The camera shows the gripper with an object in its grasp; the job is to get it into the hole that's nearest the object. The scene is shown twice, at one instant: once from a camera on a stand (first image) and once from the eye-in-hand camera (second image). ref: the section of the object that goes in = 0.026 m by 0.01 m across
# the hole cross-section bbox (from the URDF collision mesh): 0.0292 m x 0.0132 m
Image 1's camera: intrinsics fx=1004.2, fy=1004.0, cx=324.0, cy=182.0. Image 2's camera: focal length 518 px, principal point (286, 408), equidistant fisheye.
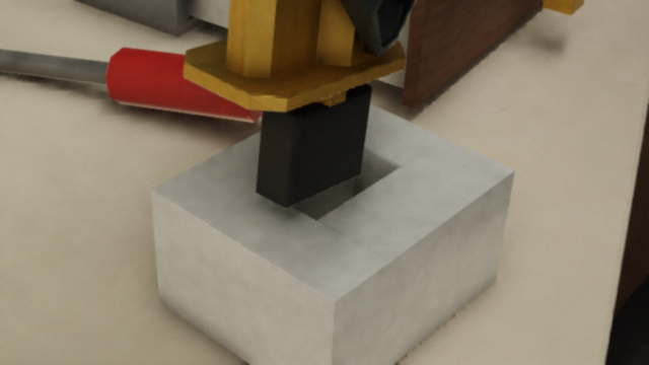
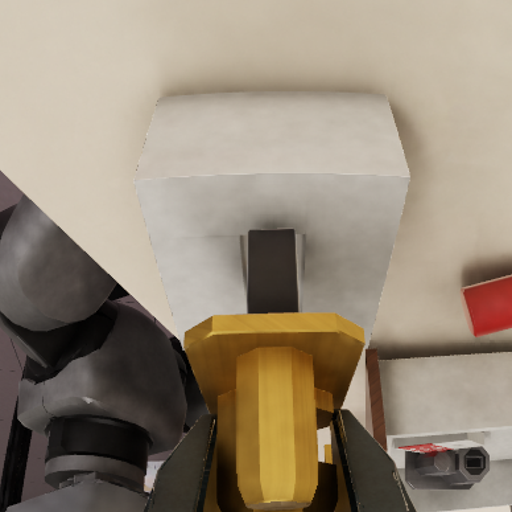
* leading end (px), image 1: (308, 185)
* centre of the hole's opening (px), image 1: (337, 179)
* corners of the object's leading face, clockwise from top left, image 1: (252, 193), (330, 160), (362, 176), (285, 212)
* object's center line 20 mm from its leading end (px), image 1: (317, 104)
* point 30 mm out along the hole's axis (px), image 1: (343, 65)
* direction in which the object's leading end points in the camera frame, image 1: [-0.10, 0.87, 0.48]
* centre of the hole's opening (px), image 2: (273, 278)
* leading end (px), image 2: (271, 261)
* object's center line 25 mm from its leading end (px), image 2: (274, 362)
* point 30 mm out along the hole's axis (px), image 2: (273, 386)
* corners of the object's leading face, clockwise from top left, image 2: (247, 226), (295, 225), (292, 290), (252, 291)
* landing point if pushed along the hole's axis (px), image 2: (271, 250)
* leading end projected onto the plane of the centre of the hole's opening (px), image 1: (308, 197)
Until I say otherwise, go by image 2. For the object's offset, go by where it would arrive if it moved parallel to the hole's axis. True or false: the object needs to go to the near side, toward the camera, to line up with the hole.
False
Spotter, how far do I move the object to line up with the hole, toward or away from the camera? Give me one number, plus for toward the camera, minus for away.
-10.3 mm
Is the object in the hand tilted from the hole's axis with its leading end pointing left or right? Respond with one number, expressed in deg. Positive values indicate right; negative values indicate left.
-1.0
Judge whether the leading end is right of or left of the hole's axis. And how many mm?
0.4 mm left
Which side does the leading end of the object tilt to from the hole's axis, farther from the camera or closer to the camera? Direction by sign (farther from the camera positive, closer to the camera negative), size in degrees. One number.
-7.0
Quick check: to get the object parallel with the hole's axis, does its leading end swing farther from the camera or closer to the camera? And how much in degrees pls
7.0° farther
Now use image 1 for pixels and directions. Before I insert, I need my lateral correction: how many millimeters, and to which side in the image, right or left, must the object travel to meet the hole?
6.5 mm, right
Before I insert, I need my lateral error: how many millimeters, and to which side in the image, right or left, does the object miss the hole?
6.5 mm, left
